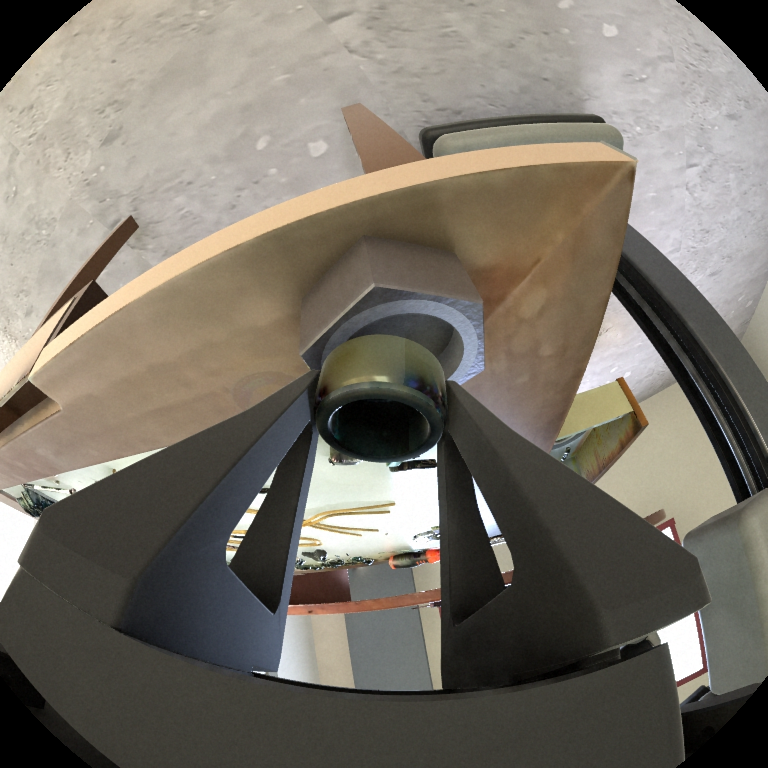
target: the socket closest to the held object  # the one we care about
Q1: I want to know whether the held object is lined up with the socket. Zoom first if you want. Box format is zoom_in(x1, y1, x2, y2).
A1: zoom_in(210, 190, 480, 460)
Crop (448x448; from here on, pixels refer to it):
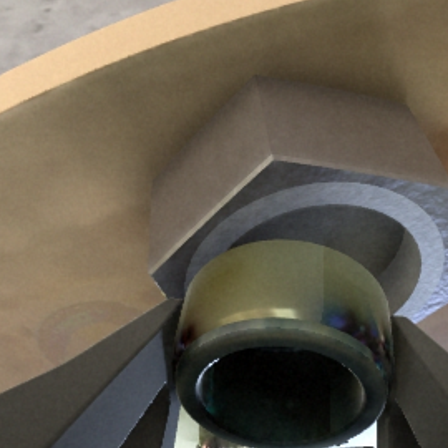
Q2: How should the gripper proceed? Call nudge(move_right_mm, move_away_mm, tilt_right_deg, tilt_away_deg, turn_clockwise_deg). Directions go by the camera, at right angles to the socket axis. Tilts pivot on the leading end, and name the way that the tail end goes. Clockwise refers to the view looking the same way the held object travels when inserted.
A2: nudge(6.4, -1.1, 10, 8, 0)
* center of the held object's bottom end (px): x=286, y=316
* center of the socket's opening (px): x=317, y=286
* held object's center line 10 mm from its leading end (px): x=283, y=361
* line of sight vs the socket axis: 50 degrees
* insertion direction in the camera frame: [-0.14, -0.79, 0.60]
